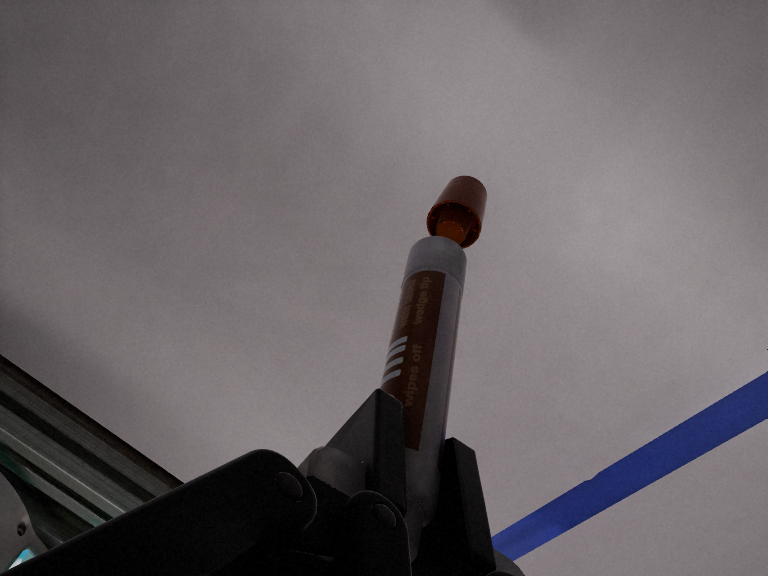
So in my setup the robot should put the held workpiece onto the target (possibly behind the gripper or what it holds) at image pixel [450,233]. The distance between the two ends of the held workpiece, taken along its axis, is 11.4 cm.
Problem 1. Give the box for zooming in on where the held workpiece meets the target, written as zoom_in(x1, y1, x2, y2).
zoom_in(350, 190, 510, 350)
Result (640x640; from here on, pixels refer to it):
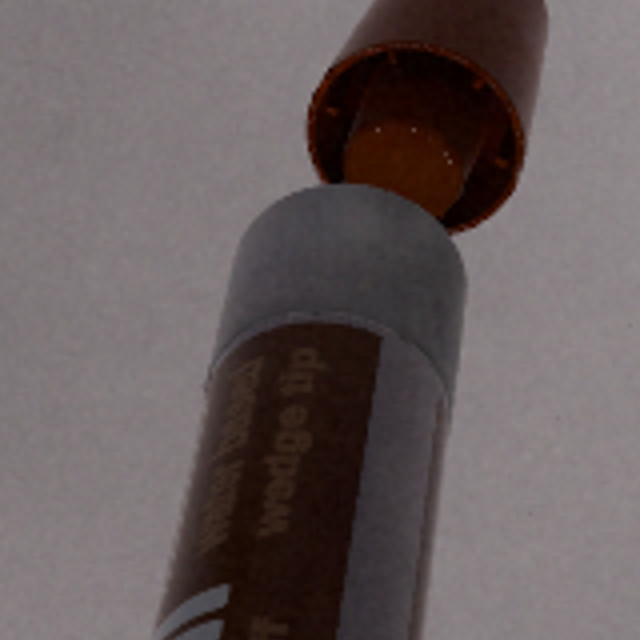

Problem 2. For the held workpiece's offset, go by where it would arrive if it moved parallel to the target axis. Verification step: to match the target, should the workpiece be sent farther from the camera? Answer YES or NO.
YES

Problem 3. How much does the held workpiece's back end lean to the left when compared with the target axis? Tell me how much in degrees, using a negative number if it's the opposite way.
-7.1

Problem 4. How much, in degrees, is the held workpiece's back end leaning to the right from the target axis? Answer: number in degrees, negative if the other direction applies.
7.1

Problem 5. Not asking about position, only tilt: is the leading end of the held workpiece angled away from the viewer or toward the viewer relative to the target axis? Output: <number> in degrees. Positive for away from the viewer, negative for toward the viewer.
-1.5
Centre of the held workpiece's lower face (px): (349, 280)
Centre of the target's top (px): (401, 173)
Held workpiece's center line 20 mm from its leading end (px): (321, 444)
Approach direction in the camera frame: [0.26, -0.54, 0.80]
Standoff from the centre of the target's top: 21.6 mm
